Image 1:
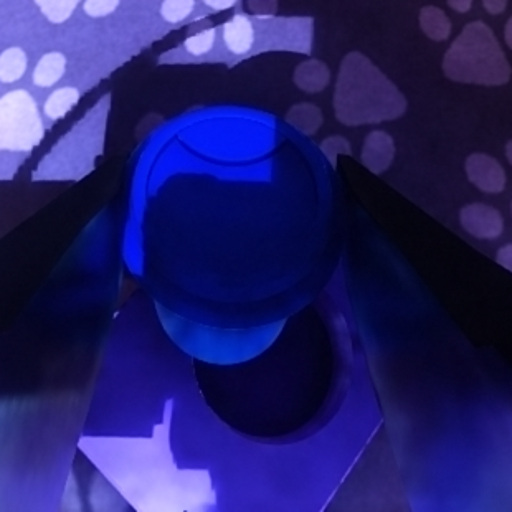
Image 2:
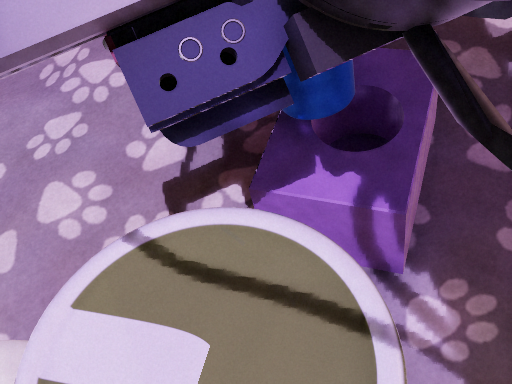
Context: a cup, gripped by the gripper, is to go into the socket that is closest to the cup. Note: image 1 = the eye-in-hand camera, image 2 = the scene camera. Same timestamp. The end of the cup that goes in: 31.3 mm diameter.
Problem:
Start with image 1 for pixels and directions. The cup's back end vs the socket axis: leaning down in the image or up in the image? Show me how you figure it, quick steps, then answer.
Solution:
Leading end at (221, 295)
30 mm back along its center line: (227, 229)
If it were straight, that would be at (225, 277)
The difference has a component of 48.3 px up in the image
At about 6.1 px/mm, that's 48.3 / 6.1 = 7.9 mm
Its back end leans asin(7.9 / 30) = 15° that way, so its leading end points down in the image
Answer: up
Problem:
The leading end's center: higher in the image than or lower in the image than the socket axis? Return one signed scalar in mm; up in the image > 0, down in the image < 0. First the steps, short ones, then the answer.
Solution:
Leading end at (221, 295), socket at (271, 350)
Gap along the axis ≈ 5.2 mm
Pushed straight in, it lands at (221, 298)
Its miss has a component of 52.5 px up in the image
Scale that way ≈ 5.29 px/mm
Offset = 52.5 / 5.29 = 9.9 mm
Answer: 9.9
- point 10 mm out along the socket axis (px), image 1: (275, 348)
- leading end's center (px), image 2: (318, 100)
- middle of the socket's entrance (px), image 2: (357, 116)
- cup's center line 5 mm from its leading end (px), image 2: (315, 88)
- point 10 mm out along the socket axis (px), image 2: (355, 96)
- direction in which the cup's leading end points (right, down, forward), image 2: [0.25, 0.76, 0.60]
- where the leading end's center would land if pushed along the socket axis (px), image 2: (319, 110)
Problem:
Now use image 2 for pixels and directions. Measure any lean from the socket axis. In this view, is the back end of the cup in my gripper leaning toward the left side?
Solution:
Yes
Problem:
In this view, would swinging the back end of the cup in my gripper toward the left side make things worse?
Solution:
Yes
